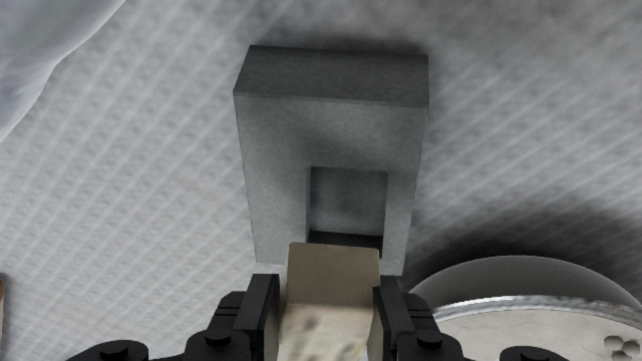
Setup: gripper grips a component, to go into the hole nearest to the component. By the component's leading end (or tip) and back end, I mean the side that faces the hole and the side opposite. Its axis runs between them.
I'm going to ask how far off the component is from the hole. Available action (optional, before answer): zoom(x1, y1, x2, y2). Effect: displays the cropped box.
zoom(190, 81, 470, 361)
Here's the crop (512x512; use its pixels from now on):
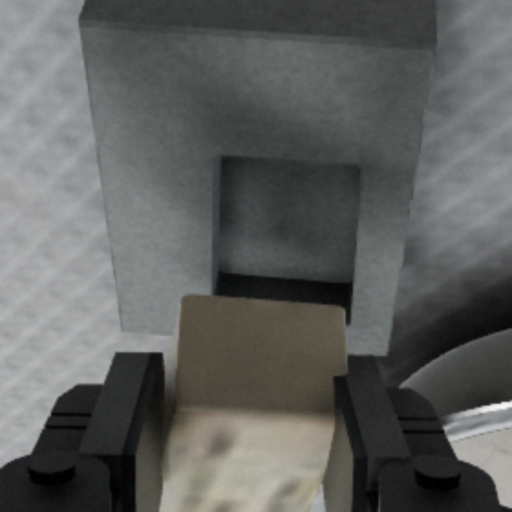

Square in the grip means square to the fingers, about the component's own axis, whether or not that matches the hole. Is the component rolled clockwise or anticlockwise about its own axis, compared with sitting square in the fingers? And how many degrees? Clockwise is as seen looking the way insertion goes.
Clockwise, 7°

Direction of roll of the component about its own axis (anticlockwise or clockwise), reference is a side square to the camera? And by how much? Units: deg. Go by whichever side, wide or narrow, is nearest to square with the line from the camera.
Clockwise, 7°

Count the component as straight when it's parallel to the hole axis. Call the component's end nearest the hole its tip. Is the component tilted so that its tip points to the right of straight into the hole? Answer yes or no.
no

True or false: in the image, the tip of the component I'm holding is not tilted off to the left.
False

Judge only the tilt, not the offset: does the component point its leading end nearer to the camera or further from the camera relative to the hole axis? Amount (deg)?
Nearer, 7°

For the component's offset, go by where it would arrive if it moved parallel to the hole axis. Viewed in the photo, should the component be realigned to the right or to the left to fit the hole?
Right

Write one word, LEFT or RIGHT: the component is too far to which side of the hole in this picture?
LEFT

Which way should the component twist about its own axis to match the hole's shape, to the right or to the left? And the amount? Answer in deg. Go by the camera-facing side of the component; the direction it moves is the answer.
Left, 8°

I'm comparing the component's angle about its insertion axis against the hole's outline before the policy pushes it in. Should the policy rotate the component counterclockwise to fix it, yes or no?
Yes.

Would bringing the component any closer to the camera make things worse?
Yes

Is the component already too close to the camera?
Yes

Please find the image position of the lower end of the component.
x=243, y=365

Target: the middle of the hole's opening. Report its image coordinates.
x=282, y=246

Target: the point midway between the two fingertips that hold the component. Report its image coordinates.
x=244, y=435

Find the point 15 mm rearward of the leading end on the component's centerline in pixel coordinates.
x=241, y=457

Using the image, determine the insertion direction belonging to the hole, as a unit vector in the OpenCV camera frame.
[0.12, -0.70, 0.70]

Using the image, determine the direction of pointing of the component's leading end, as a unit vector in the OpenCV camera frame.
[0.02, -0.80, 0.60]

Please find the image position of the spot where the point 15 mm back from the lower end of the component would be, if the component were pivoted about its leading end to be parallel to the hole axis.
x=231, y=450
